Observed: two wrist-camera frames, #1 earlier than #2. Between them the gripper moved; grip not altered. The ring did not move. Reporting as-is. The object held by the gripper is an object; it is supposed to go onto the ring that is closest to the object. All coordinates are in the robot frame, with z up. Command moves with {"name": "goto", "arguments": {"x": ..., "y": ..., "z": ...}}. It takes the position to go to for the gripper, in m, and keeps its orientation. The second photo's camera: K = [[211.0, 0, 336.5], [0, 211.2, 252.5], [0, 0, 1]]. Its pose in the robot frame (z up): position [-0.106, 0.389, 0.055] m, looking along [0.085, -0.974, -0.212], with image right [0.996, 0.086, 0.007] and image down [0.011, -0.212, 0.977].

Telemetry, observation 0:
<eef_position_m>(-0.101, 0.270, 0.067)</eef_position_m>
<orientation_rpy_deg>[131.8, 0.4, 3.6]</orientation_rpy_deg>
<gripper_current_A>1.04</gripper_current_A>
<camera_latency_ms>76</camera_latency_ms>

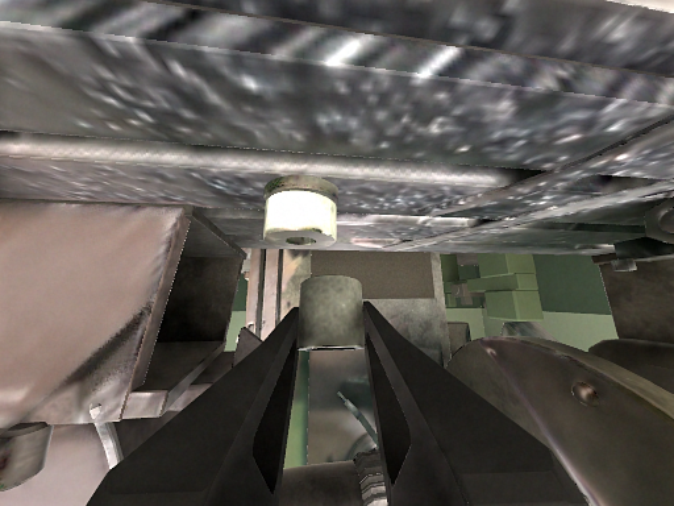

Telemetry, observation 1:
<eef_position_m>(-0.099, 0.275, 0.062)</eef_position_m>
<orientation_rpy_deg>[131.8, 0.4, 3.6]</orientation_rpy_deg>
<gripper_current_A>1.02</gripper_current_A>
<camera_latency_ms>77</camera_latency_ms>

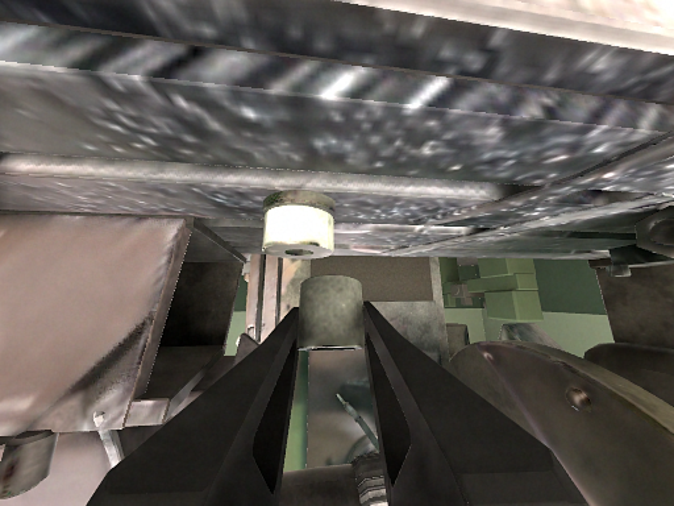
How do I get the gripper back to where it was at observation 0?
{"name": "goto", "arguments": {"x": -0.101, "y": 0.270, "z": 0.067}}
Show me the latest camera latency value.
77 ms
